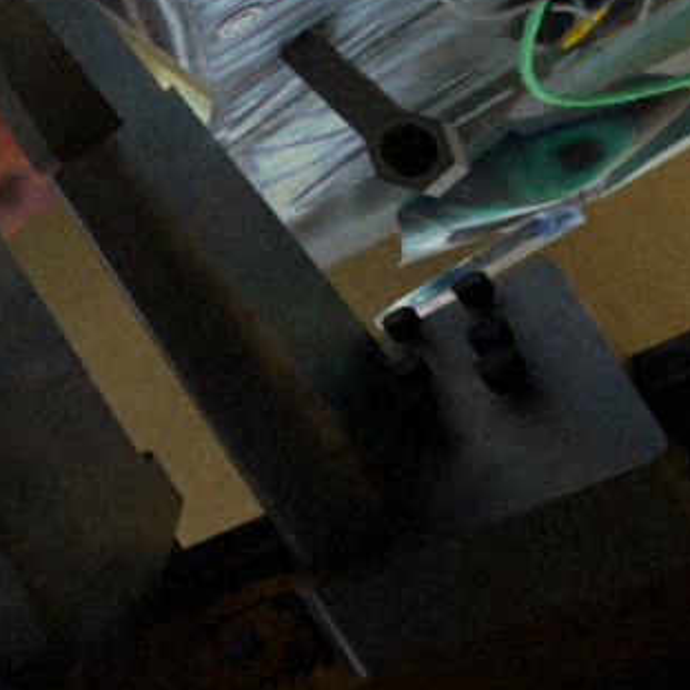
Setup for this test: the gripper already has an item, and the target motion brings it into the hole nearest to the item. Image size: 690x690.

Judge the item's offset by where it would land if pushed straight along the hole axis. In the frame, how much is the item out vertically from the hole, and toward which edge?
3 mm, toward the bottom edge
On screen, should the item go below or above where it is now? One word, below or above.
above
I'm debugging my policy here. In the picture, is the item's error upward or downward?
Downward
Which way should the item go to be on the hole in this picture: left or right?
right
